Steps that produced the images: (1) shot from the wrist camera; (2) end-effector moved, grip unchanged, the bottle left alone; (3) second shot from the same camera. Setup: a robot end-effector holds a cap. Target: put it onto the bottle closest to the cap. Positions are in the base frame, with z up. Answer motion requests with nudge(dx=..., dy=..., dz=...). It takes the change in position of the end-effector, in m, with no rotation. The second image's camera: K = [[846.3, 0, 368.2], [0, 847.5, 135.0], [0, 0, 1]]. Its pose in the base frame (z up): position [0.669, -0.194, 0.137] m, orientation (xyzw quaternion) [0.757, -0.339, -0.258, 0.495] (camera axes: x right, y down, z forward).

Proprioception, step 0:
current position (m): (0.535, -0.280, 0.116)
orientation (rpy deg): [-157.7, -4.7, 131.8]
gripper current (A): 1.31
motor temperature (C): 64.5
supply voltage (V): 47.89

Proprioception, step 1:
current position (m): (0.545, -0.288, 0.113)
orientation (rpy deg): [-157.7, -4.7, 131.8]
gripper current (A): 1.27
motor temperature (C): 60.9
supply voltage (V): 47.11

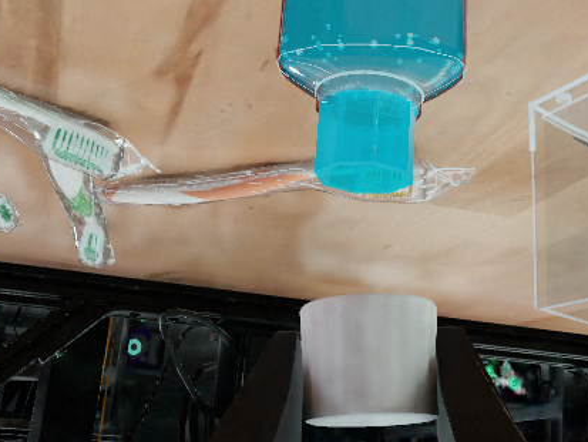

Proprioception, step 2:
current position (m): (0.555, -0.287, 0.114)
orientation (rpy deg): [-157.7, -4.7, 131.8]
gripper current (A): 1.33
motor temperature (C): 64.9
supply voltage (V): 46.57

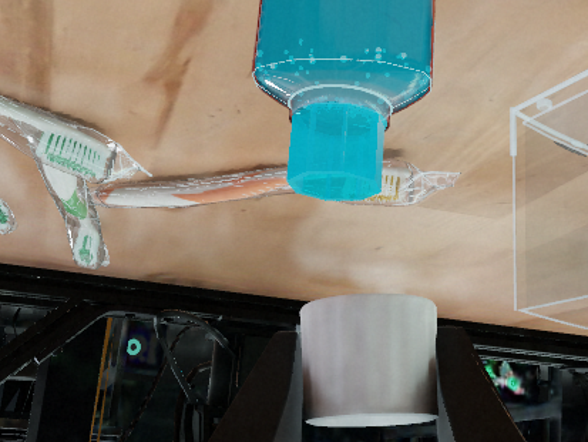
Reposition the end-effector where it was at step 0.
nudge(dx=-0.020, dy=0.007, dz=0.002)
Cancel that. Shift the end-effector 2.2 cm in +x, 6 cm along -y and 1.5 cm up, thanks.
nudge(dx=0.022, dy=-0.060, dz=0.015)
